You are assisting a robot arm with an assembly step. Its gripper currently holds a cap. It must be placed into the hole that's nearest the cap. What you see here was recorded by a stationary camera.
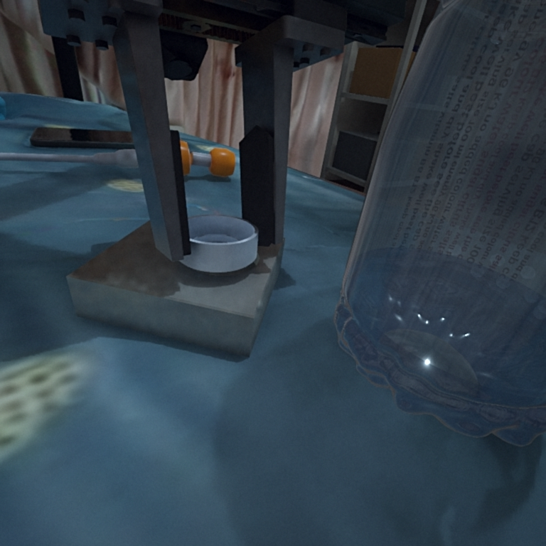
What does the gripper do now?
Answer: Tilt the cap's upper end 3° towards the camera, pivoting on its leading end. Shift the cap 1.6 mm right and 8.0 mm away from the camera. Then slide it straight in.
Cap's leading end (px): (216, 254)
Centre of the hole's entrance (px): (220, 254)
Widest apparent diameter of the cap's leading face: 81 px
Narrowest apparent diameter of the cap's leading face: 34 px
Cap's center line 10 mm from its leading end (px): (217, 232)
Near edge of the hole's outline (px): (220, 275)
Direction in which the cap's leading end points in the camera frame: [-0.09, 0.88, 0.47]
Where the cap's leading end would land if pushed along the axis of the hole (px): (216, 263)
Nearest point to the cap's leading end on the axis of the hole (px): (220, 245)
